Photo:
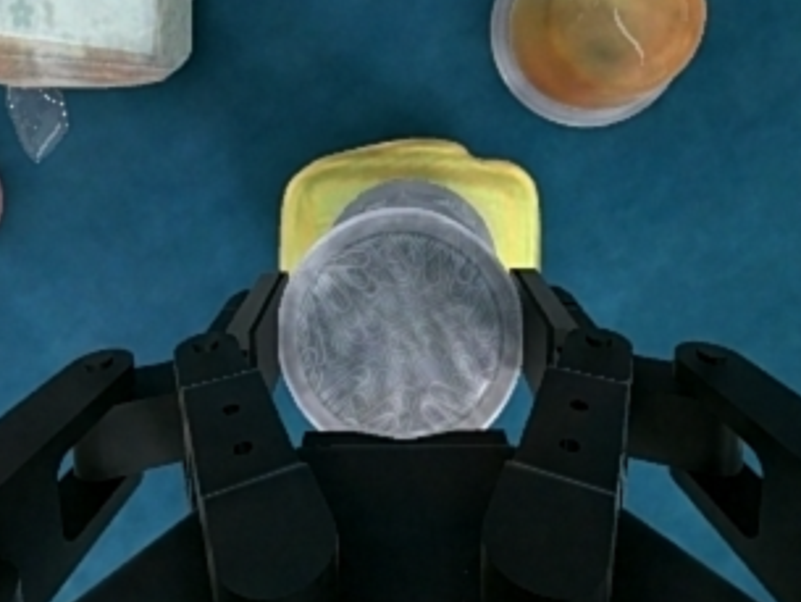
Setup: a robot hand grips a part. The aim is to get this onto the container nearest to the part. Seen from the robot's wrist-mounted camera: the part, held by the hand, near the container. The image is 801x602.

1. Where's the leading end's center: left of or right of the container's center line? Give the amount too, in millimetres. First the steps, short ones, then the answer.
Leading end at (399, 323), container at (410, 274)
Gap along the axis ≈ 39.5 mm
Pushed straight on, it lands at (398, 274)
Its miss has a component of 11.8 px left
Scale that way ≈ 2.93 px/mm
Offset = 11.8 / 2.93 = 4.0 mm
=> Left, 4.0 mm
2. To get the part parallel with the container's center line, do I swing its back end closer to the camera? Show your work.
If it were straight, the part would be seen about 24° from end-on
It's seen about 15° from end-on
Its back end leans 24 - 15 = 9° closer to the camera, so its leading end points farther from the camera
=> No
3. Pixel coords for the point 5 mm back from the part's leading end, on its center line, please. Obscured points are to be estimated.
(400, 329)
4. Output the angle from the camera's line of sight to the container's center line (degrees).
19 degrees
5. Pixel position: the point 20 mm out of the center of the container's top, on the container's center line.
(412, 296)
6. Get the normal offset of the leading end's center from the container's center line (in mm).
4.0 mm
